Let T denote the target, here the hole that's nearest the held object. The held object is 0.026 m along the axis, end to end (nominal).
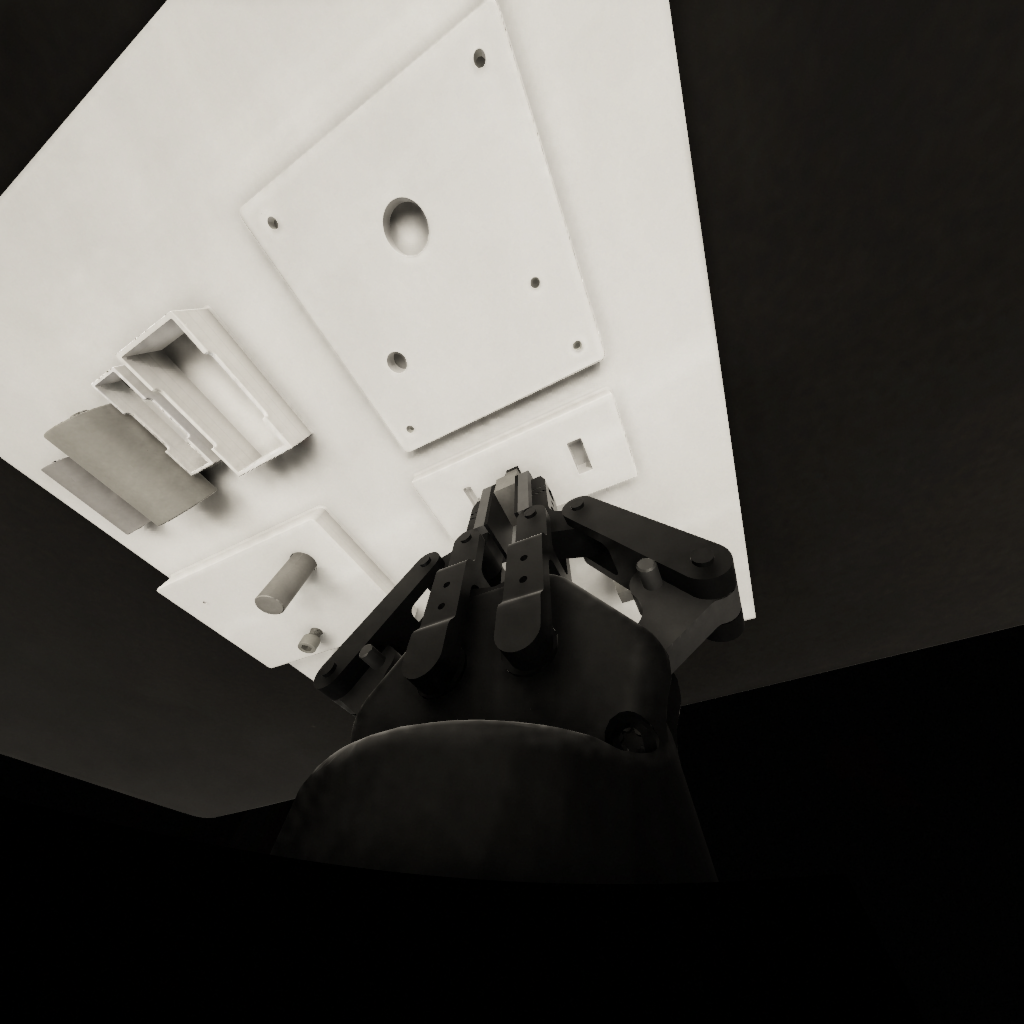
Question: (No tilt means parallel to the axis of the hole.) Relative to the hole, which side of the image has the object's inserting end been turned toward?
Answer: Right
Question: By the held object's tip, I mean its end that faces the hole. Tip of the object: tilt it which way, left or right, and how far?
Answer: 3° to the left
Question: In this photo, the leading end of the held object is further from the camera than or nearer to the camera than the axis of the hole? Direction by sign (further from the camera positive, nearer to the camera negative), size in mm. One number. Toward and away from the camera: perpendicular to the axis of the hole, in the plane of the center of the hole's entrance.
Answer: 0
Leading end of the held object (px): (517, 483)
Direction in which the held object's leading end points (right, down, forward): [0.08, -0.48, 0.87]
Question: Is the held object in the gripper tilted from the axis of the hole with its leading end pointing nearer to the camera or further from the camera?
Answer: Further
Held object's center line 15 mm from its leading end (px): (515, 495)
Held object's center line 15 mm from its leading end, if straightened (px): (516, 498)
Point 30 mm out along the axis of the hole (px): (515, 513)
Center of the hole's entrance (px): (516, 483)
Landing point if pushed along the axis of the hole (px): (517, 482)
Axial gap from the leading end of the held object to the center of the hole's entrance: 1 mm
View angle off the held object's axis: 25°
